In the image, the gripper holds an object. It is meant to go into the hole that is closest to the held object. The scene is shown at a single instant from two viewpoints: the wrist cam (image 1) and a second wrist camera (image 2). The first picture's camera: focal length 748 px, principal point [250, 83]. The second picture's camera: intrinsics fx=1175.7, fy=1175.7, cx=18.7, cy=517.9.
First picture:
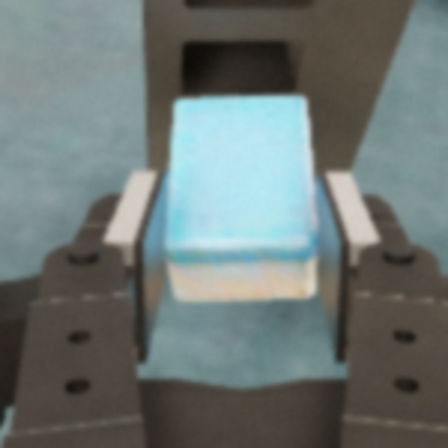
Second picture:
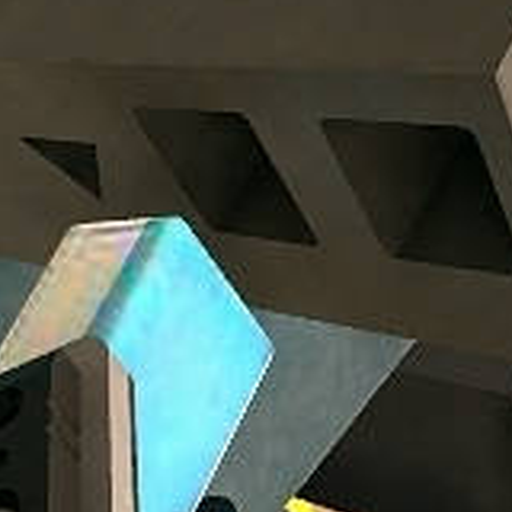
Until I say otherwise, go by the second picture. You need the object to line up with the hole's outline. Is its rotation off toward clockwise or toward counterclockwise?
It's off toward counterclockwise.

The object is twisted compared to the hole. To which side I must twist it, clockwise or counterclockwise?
Clockwise

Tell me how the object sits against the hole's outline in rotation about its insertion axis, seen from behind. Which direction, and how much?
Counterclockwise, 7 degrees

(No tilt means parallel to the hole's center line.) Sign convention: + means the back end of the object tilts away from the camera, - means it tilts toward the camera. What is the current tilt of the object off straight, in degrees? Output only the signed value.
-8

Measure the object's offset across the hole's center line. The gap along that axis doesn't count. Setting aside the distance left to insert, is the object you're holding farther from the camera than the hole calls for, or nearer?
Nearer

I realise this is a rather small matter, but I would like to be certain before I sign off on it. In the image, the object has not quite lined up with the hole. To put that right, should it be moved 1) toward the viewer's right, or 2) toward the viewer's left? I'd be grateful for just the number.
2

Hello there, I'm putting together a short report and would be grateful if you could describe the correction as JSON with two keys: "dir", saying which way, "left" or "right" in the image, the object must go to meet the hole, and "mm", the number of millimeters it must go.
{"dir": "left", "mm": 1.7}

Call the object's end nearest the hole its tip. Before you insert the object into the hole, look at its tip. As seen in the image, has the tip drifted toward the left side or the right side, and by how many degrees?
The left side, 2 degrees

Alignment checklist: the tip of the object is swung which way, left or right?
left
